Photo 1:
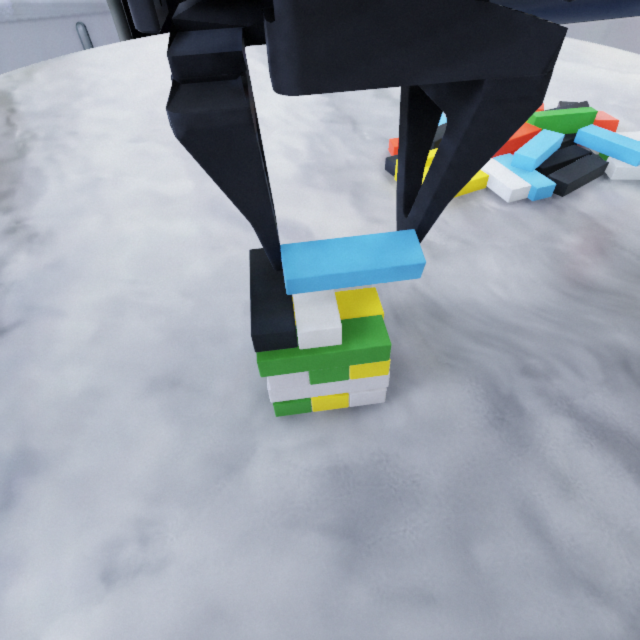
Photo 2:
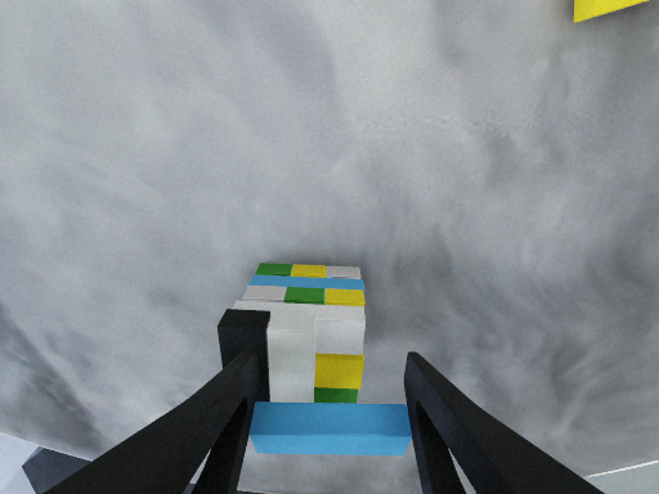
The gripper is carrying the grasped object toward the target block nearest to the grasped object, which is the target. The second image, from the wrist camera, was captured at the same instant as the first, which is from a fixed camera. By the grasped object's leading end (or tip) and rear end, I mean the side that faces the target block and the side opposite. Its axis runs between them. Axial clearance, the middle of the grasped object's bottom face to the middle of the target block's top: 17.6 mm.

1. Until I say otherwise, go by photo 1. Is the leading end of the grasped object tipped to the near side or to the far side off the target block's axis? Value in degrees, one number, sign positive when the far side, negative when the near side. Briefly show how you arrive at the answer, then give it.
If it were straight, the grasped object would be seen about 50° from end-on
It's seen about 37° from end-on
Its rear end leans 50 - 37 = 13° to the near side, so its leading end points to the far side
So: 13
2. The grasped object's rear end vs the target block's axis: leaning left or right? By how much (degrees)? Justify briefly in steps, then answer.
Leading end at [350, 269]
10 mm back along its center line: [352, 253]
If it were straight, that would be at [350, 248]
The difference has a component of 1.8 px right
At about 2.75 px/mm, that's 1.8 / 2.75 = 0.7 mm
Its rear end leans asin(0.7 / 10) = 4° that way, so its leading end points left
So: Right, 4 deg
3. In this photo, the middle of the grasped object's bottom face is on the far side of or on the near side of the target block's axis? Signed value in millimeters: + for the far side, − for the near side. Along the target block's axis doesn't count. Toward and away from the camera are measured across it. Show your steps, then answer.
Photo 1: leading end at [350, 269], target block at [356, 302]
Photo 2: leading end at [330, 413], target block at [338, 374]
Let g be the gap along the axis, d the offset away from photo 1's camera, and s the offset to the right in photo 1
s ≈ -2.8 mm
In photo 1 it looks 12.2 mm out along the axis: 0.72 g + 0.7 d + 0.01 s = 12.2
In photo 2 it looks 12.6 mm out along the axis: 0.73 g - 0.66 d + 0.18 s = 12.6
Solving: g = 17.5 mm, d = -0.5 mm
So: -0.5
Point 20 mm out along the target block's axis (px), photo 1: [358, 264]
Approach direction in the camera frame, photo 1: [0.04, 0.69, 0.73]
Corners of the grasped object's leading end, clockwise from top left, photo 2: [254, 401], [406, 403], [399, 424], [260, 422]
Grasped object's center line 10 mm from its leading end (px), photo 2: [330, 445]
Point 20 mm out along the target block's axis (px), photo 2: [338, 420]
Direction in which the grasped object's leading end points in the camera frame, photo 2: [0.01, -0.61, 0.79]
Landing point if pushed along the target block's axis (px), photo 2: [331, 374]
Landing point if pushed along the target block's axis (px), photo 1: [349, 302]
